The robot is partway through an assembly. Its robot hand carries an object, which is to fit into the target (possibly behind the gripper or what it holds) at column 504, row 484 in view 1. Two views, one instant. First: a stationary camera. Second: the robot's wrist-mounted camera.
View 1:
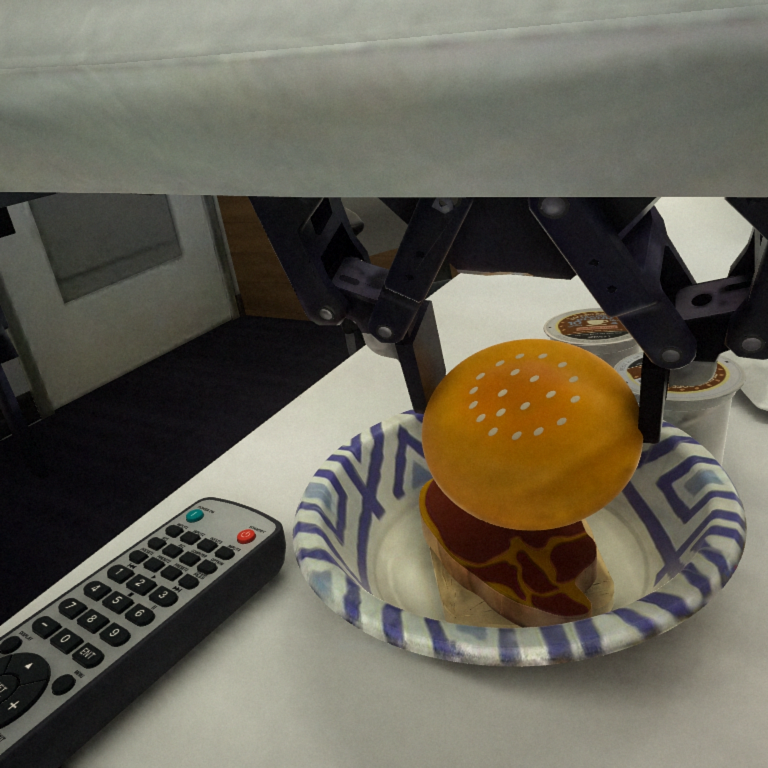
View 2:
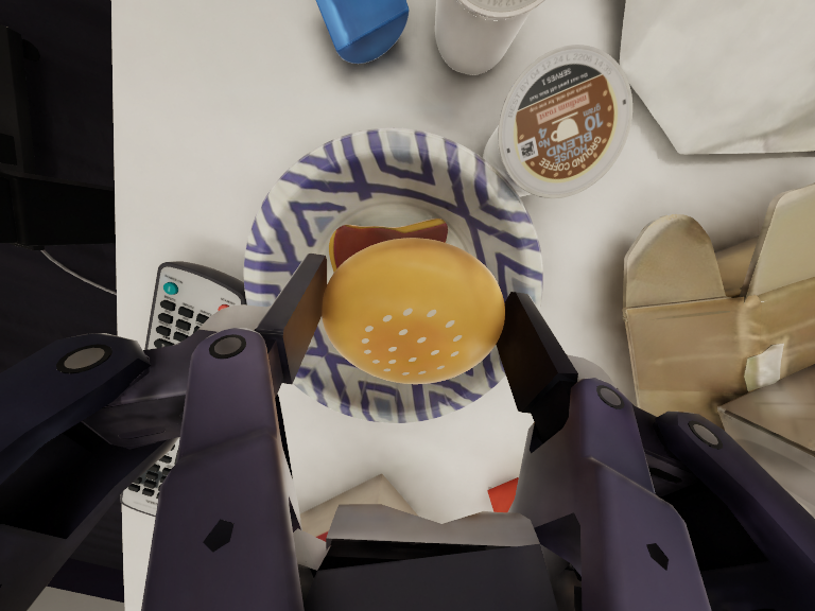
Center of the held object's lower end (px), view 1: (528, 434)
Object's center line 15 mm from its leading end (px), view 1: (525, 407)
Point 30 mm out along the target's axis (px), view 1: (498, 408)
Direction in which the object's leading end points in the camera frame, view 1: [0.23, 0.62, 0.75]
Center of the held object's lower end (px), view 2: (412, 316)
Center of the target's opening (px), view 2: (393, 302)
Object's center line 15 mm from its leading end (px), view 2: (412, 344)
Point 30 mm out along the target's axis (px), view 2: (388, 323)
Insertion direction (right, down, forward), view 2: [0.01, -0.28, 0.96]
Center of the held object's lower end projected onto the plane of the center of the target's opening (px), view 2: (412, 303)
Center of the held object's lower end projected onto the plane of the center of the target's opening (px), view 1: (531, 484)
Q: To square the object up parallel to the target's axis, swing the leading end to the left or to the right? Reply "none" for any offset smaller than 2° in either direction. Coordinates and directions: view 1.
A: Left
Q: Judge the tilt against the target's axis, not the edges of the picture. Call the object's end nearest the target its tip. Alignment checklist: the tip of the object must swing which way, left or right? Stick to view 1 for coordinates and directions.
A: left
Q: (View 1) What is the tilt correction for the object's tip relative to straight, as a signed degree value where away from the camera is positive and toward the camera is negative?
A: -25°
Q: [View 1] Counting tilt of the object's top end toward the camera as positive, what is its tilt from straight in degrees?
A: 25°
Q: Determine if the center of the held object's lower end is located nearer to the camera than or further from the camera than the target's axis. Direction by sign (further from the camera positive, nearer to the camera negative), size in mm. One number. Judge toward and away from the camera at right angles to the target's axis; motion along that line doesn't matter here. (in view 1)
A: -1
